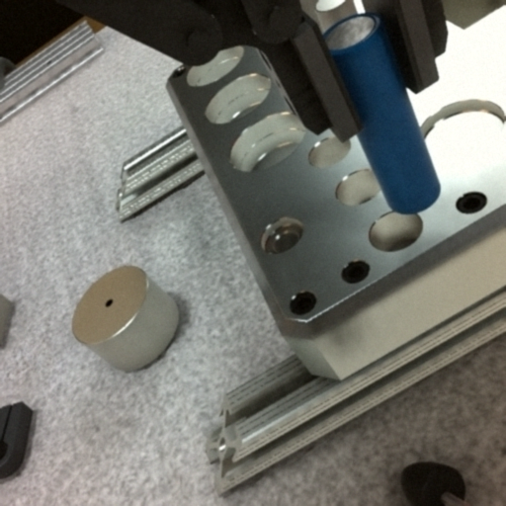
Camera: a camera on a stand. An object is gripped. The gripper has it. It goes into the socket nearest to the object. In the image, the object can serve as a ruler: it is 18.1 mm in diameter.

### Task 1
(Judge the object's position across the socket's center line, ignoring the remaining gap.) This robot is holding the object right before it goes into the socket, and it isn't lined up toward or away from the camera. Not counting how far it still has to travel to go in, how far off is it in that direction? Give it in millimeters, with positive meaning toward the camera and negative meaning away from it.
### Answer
-0.7 mm
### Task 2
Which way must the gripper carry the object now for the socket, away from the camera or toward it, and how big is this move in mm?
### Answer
Toward the camera, 0.7 mm.
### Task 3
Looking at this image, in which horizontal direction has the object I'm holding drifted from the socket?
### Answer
To the right.
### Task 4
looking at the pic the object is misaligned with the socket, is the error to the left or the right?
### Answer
to the right
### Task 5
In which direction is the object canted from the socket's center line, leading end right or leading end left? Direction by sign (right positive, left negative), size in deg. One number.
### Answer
1
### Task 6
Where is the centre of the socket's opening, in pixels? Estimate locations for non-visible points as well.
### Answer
[395, 230]
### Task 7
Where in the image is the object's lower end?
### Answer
[414, 195]
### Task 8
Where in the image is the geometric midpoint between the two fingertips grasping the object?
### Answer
[367, 80]
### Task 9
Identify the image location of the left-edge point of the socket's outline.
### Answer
[370, 240]
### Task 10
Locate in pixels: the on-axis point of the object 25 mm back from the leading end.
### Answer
[391, 140]
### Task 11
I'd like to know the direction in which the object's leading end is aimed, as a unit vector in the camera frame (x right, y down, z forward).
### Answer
[0.45, 0.61, 0.65]
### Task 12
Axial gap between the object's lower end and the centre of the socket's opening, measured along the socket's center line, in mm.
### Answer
11.6 mm
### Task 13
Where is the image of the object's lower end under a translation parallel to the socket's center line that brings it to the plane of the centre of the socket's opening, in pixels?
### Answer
[422, 217]
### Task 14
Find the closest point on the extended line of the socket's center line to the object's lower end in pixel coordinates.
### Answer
[385, 208]
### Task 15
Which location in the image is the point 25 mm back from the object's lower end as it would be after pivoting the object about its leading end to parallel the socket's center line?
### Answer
[393, 140]
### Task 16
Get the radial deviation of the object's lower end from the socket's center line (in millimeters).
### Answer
10.2 mm
